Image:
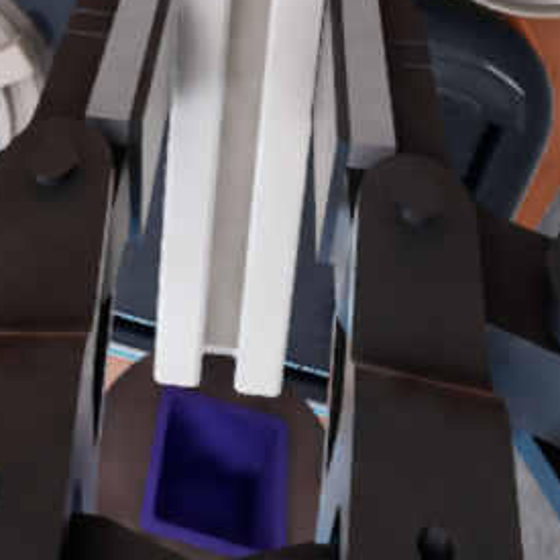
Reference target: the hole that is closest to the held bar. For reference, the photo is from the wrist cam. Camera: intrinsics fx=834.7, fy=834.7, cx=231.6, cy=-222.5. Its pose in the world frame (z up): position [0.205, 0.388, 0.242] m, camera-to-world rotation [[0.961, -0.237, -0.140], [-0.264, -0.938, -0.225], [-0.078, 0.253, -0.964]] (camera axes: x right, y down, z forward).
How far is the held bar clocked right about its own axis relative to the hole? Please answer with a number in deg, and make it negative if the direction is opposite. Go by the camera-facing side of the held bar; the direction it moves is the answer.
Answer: 1
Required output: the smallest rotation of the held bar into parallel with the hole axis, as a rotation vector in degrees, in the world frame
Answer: [-1, 0, -11]
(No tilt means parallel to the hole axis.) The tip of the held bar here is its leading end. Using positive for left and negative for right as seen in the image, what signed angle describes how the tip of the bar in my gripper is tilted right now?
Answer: -11°
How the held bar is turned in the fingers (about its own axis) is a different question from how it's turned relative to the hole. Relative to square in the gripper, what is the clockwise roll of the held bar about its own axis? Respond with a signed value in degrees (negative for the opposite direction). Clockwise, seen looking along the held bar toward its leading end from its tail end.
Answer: 0
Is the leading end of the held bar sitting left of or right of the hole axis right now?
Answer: left
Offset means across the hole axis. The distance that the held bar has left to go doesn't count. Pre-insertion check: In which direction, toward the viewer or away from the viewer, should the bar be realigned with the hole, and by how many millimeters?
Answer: Away from the viewer, 4 mm
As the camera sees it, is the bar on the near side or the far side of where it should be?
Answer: the near side
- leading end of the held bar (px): [221, 331]
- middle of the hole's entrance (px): [219, 470]
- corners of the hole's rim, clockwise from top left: [171, 395], [278, 427], [274, 555], [151, 518]
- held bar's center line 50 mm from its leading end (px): [243, 87]
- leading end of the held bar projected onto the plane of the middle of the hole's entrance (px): [173, 466]
